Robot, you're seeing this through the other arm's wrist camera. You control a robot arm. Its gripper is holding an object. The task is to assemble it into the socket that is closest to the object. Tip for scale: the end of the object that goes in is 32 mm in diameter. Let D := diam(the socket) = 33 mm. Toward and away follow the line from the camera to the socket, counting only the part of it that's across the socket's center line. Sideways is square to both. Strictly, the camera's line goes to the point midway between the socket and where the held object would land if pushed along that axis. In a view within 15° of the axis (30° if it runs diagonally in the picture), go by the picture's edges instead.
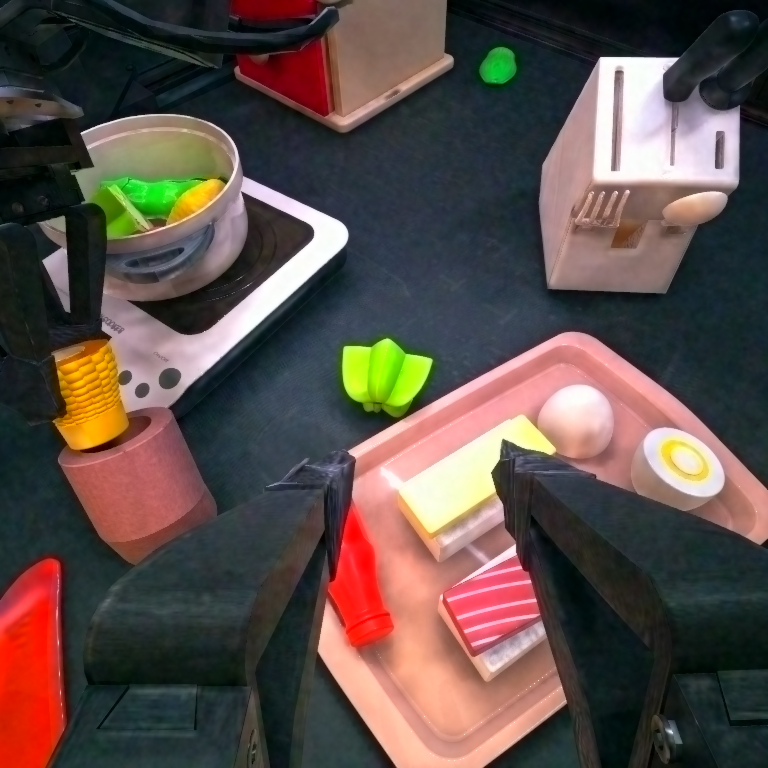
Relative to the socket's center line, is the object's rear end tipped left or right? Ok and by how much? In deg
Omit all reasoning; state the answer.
1 deg right
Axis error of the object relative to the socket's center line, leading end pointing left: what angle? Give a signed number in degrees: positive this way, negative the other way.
1
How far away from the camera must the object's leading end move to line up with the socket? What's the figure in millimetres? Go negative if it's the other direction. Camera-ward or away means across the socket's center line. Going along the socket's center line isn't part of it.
2.0
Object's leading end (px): (100, 435)
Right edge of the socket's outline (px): (151, 418)
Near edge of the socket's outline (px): (122, 444)
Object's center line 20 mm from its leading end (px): (81, 395)
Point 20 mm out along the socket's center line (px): (97, 395)
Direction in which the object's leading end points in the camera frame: [0.24, 0.90, 0.38]
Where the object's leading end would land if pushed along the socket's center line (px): (103, 441)
